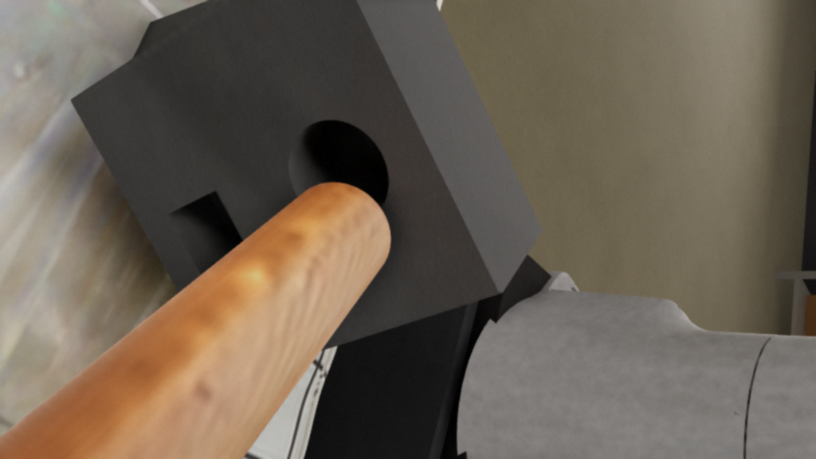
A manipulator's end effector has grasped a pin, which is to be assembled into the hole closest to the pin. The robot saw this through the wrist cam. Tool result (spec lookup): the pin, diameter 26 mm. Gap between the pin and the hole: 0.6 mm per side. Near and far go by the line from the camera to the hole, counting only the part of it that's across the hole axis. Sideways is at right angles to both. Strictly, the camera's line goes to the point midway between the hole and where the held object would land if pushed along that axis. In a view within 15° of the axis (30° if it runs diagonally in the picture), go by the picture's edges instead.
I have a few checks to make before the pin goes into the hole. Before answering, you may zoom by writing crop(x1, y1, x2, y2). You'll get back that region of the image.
crop(100, 20, 510, 430)
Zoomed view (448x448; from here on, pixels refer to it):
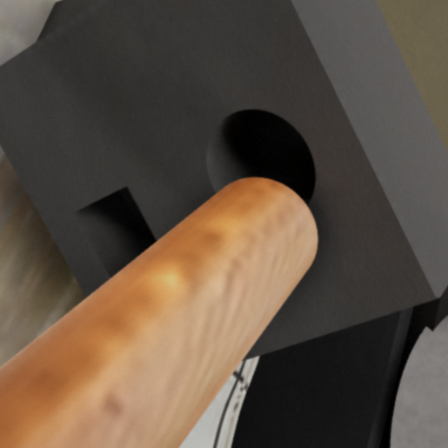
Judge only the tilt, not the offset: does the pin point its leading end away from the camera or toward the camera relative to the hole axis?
Away
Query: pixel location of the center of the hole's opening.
(259, 169)
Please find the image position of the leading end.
(262, 232)
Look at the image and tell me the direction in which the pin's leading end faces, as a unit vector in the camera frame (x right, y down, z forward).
[0.24, -0.33, 0.91]
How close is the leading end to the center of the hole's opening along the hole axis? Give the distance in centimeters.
0.7 cm
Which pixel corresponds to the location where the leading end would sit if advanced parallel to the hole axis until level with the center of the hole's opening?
(275, 222)
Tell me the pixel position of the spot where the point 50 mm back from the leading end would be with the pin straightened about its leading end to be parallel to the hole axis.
(131, 335)
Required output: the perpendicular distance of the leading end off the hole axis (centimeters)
1.3 cm
